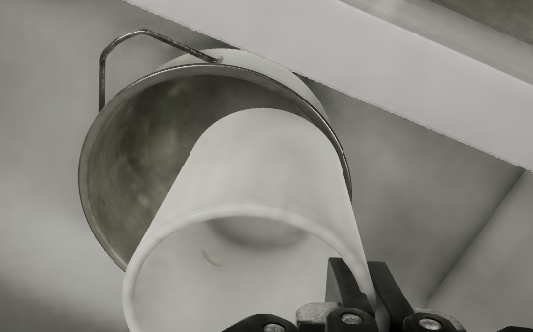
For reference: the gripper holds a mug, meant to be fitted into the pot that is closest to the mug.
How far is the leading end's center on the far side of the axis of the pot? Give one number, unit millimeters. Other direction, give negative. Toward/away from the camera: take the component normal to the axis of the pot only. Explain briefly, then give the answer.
Leading end at (263, 181), pot at (212, 201)
Gap along the axis ≈ 4.3 mm
Pushed straight in, it lands at (264, 177)
Its miss has a component of 34.7 px towards the camera
Scale that way ≈ 2.05 px/mm
Offset = 34.7 / 2.05 = 16.9 mm
=> -16.9
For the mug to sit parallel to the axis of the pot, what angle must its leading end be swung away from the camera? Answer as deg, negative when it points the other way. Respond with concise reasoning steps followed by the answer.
If it were straight, the mug would be seen about 27° from end-on
It's seen about 27° from end-on
Its rear end leans 27 - 27 = 0°
=> 0
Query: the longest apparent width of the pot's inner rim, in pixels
259 px
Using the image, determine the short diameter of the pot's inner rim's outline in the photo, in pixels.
224 px
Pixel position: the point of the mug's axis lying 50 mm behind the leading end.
(255, 249)
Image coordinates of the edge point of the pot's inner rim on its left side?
(85, 173)
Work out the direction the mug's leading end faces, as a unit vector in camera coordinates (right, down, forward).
[0.10, -0.48, 0.87]
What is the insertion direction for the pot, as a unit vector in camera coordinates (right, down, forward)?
[0.10, -0.47, 0.88]
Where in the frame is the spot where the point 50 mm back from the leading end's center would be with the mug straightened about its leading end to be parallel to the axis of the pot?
(254, 248)
